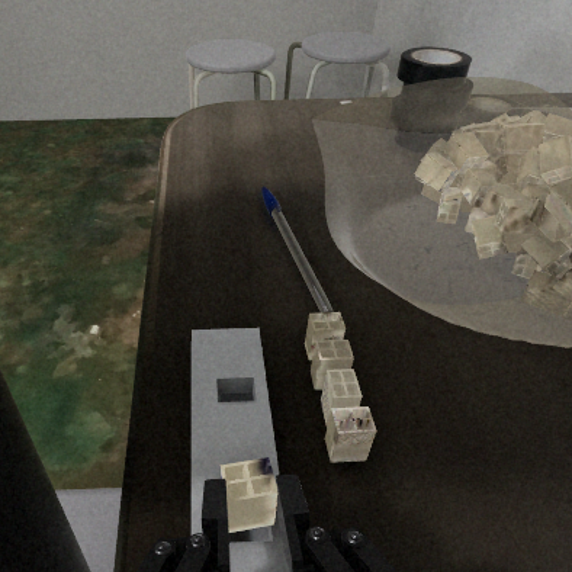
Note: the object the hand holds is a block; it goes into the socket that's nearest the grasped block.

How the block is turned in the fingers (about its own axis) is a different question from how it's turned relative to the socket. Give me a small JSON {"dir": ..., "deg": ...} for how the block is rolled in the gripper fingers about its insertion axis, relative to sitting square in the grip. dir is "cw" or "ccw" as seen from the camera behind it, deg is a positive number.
{"dir": "ccw", "deg": 9}
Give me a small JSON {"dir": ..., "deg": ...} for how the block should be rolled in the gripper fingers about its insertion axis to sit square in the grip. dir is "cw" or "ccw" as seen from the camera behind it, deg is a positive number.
{"dir": "cw", "deg": 9}
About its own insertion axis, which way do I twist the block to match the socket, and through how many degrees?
Clockwise, through 8 degrees.
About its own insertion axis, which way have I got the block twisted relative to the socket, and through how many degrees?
Counterclockwise, through 8 degrees.
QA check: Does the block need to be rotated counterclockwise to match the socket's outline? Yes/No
No
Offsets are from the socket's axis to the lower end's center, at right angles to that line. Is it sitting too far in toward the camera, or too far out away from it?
Too far out away from it
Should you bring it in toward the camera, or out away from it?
In toward the camera
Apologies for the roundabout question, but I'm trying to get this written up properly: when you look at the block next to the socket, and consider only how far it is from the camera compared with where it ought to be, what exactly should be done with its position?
Move it closer to the camera
